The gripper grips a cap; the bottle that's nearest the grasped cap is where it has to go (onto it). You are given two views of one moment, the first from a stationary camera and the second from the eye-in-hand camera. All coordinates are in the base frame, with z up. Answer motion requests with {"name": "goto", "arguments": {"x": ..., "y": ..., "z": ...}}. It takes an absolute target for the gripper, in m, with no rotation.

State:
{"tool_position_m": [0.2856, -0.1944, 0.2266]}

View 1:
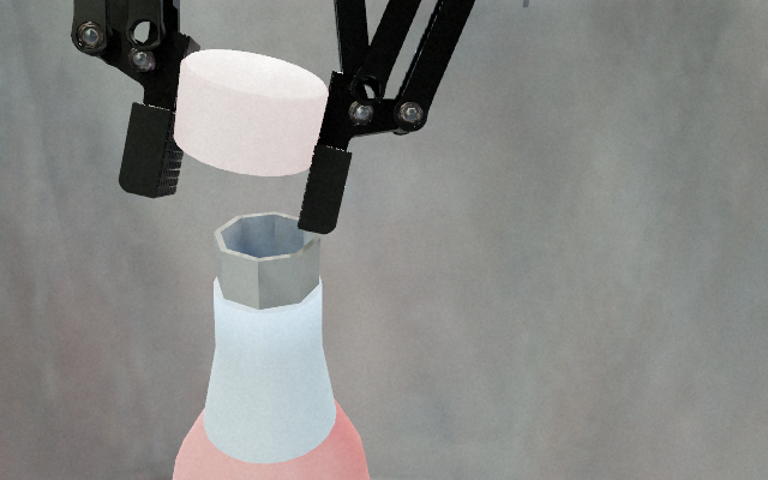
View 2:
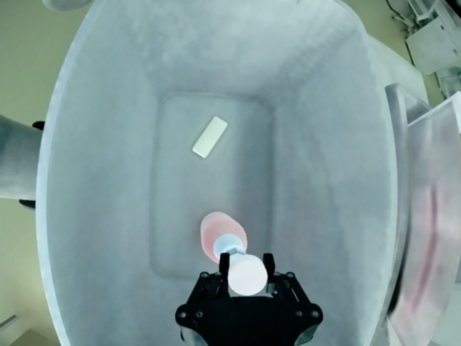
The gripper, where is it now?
[0.2856, -0.1944, 0.2266]
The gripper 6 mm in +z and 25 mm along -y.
{"name": "goto", "arguments": {"x": 0.2856, "y": -0.2194, "z": 0.2326}}
